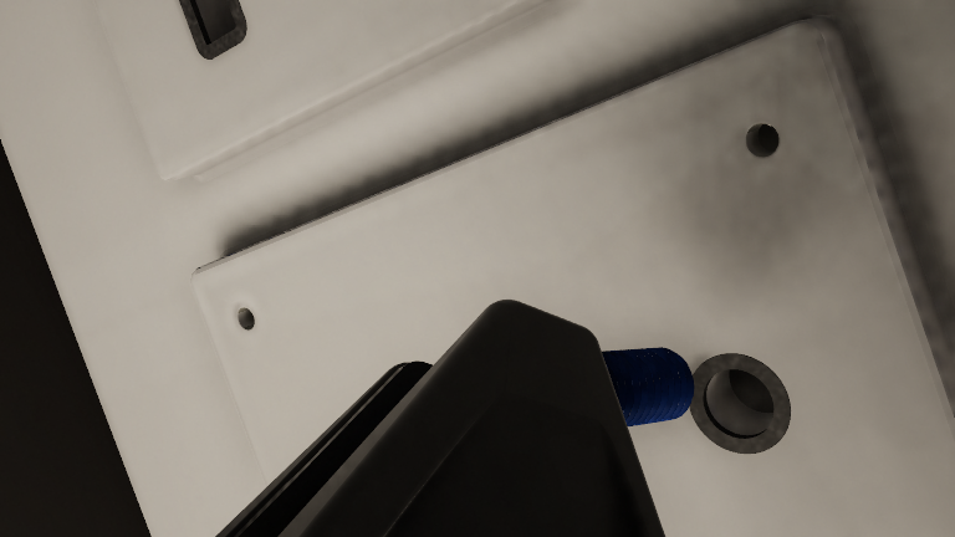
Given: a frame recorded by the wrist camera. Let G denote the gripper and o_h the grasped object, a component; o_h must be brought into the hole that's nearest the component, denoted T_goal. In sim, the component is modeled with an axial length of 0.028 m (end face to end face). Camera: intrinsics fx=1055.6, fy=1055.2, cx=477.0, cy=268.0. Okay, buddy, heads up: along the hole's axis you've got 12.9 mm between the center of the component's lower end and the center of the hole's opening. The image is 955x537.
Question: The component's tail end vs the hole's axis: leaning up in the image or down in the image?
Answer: up

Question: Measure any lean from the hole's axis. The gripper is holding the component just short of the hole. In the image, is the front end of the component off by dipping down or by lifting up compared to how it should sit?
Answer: down

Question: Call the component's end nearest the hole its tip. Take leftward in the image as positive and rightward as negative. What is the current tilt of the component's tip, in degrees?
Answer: -11°

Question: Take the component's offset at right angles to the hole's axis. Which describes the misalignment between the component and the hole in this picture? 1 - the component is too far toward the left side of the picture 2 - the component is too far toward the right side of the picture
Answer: 1

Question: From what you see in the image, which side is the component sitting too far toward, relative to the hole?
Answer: The left

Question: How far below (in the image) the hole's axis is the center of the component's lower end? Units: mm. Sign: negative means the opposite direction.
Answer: -6
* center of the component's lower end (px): (662, 384)
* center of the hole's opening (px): (737, 404)
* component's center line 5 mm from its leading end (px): (637, 386)
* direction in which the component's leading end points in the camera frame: [0.68, 0.02, 0.74]
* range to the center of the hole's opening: 13.2 cm
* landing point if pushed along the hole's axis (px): (705, 349)
